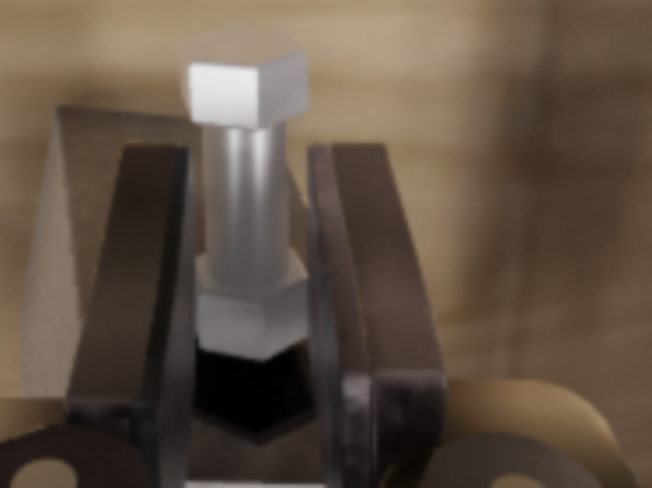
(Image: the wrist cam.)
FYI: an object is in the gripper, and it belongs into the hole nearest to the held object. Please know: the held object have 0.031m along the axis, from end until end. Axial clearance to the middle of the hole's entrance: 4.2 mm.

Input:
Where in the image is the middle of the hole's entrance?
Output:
(240, 375)
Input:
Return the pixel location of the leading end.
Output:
(250, 326)
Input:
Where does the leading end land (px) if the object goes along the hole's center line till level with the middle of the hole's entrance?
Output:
(242, 359)
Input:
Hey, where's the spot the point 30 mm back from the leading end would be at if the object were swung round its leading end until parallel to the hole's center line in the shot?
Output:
(312, 70)
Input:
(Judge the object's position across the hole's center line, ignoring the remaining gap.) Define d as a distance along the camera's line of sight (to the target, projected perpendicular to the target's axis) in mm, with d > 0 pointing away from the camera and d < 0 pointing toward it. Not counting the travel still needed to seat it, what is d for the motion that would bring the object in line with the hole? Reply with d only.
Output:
-2.6
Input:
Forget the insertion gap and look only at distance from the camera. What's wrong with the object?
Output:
Too far from the camera.
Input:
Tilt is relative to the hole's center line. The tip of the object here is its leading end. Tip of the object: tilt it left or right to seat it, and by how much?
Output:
Left by 14°
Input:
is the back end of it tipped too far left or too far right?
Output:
left
